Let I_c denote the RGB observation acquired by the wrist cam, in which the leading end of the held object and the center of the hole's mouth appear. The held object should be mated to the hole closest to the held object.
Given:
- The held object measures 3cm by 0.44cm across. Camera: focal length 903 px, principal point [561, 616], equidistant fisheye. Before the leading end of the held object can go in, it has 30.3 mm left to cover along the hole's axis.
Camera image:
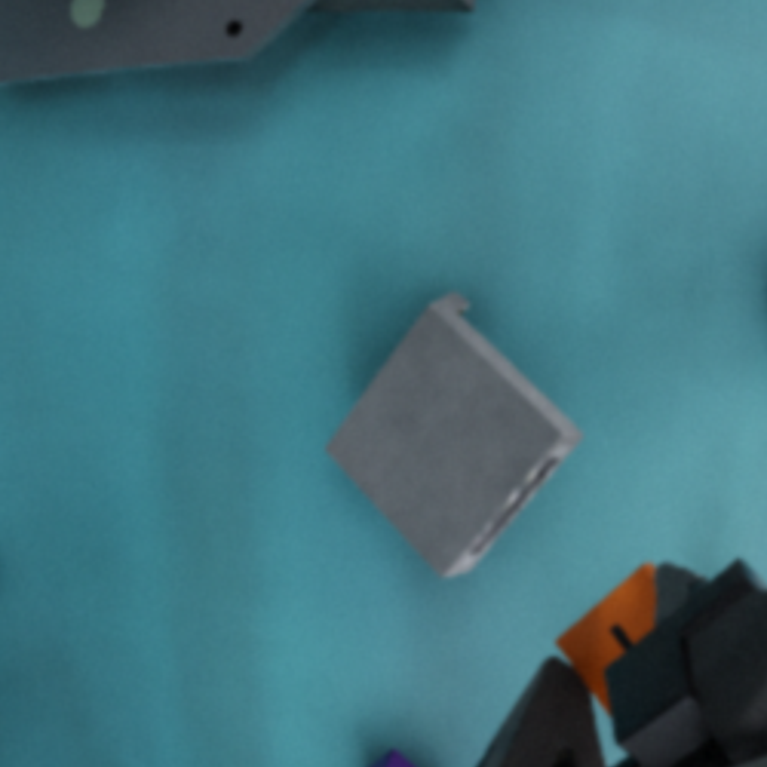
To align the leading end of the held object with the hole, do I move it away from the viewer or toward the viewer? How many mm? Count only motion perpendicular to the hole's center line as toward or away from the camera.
Hard to tell from this view: probably between 5.0 mm toward and 7.0 mm away. I'd look again from closer, or from another side.

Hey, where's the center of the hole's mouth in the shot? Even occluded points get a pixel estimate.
[513, 507]

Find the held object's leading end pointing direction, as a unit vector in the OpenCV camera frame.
[-0.59, -0.79, 0.14]

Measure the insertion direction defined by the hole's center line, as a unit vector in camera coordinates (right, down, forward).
[-0.68, -0.72, 0.16]

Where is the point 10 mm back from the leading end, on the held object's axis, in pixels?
[627, 637]

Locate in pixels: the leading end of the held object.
[601, 602]

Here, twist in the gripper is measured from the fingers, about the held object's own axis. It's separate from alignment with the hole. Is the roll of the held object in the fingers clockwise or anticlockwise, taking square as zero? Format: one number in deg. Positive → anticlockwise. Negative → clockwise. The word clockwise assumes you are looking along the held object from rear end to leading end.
6

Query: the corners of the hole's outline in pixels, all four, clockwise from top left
[550, 457], [560, 457], [479, 553], [468, 556]

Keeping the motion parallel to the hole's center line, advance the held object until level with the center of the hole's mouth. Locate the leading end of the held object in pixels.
[511, 509]

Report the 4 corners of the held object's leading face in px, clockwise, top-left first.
[553, 641], [643, 564], [650, 561], [562, 637]
